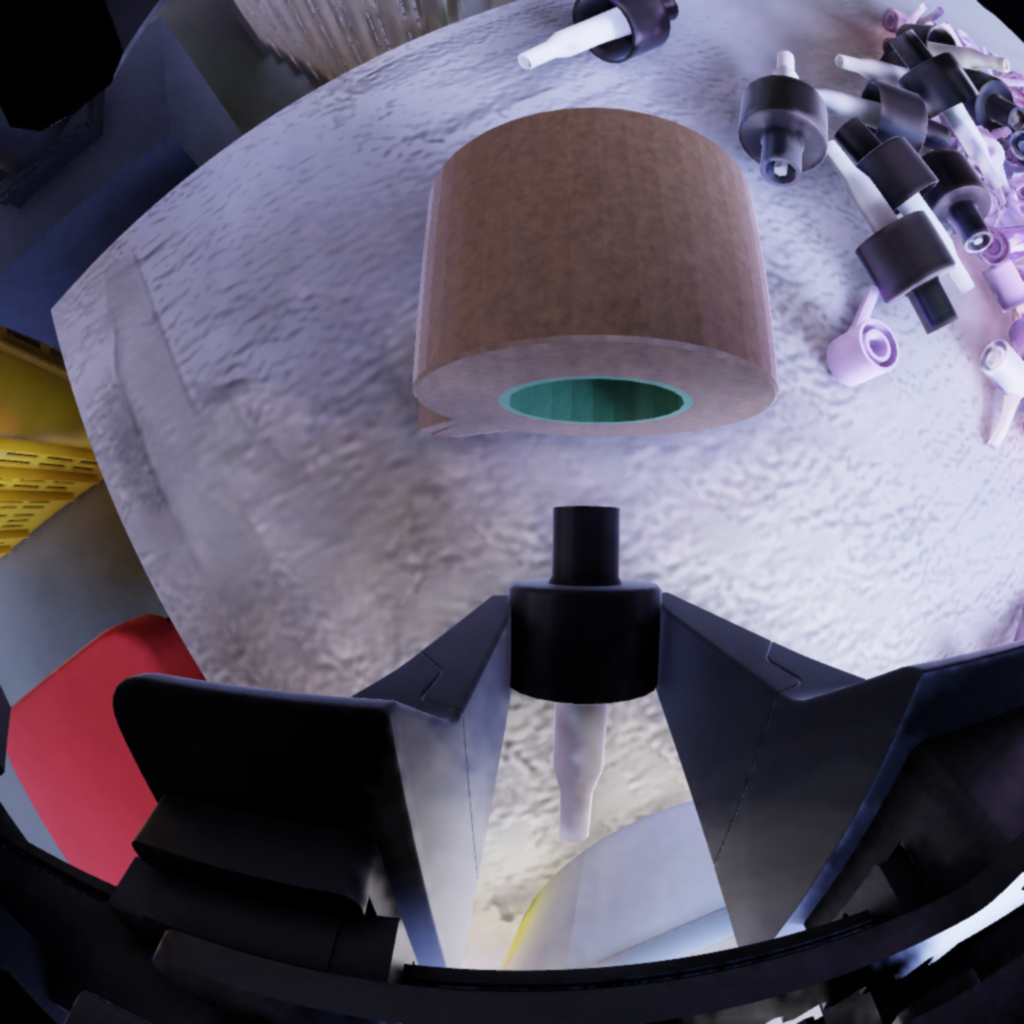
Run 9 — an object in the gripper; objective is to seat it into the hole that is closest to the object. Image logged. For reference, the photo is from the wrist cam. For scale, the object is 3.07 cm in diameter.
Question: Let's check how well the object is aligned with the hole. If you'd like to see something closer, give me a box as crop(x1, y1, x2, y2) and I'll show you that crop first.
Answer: crop(390, 270, 1010, 890)
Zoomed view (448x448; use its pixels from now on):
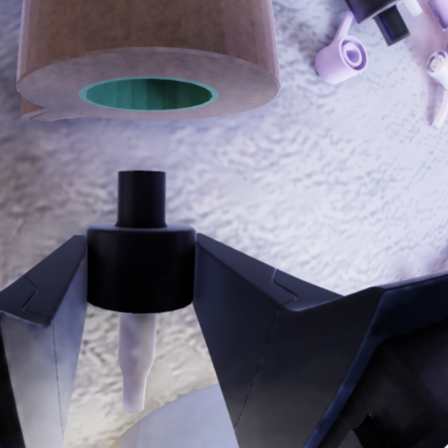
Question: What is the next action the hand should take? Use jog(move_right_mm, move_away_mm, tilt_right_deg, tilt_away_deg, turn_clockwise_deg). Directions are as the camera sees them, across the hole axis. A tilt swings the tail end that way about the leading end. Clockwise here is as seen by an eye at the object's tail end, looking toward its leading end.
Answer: jog(1.6, -10.2, -1, 1, 0)
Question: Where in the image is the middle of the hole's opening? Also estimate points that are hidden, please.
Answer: (148, 96)
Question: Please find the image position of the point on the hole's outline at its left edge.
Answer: (85, 97)
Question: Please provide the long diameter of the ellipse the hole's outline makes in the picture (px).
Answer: 127
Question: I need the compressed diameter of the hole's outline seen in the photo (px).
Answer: 31
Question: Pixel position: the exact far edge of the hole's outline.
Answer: (148, 110)
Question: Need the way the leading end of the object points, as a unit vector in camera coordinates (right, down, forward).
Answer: [0.02, -1.00, 0.05]
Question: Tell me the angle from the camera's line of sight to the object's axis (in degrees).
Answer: 86
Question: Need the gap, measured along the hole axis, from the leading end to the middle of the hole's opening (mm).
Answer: 18.7
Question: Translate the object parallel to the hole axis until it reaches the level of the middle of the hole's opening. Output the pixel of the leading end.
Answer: (142, 105)
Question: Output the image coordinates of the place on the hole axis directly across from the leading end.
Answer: (148, 170)
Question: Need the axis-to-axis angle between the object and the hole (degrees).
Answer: 1
